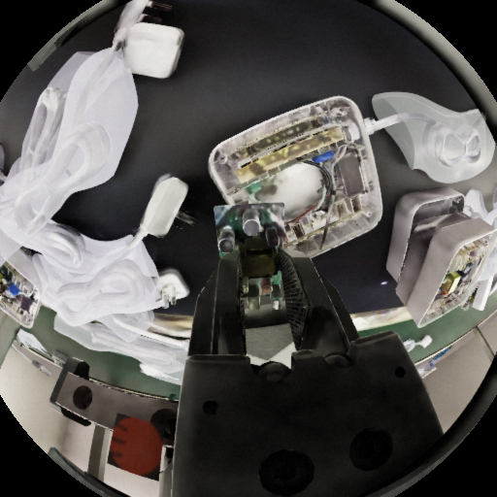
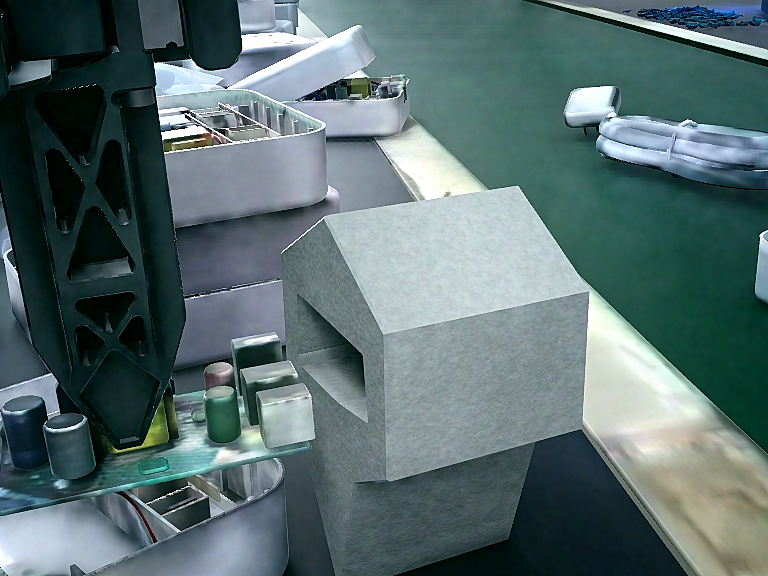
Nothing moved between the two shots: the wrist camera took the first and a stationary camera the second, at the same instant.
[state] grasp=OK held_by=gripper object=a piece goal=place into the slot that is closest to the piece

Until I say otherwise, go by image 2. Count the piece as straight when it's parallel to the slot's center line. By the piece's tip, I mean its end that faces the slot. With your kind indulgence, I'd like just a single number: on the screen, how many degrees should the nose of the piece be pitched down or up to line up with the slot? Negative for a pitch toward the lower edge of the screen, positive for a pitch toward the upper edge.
+2°

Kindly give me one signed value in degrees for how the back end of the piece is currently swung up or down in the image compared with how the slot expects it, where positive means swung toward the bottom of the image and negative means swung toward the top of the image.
-2°

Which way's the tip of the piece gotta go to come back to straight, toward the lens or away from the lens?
Away

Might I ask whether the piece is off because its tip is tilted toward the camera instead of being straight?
Yes

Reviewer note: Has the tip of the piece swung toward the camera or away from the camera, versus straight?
The tip has swung 9° toward the camera.

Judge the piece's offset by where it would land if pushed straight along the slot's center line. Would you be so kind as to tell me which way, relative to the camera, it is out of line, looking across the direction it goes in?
Toward the camera

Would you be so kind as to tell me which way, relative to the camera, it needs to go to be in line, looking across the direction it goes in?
Away from the camera

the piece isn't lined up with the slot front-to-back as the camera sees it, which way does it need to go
back, away from the camera

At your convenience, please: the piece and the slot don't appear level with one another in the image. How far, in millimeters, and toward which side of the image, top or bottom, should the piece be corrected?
Toward the top, 5 mm
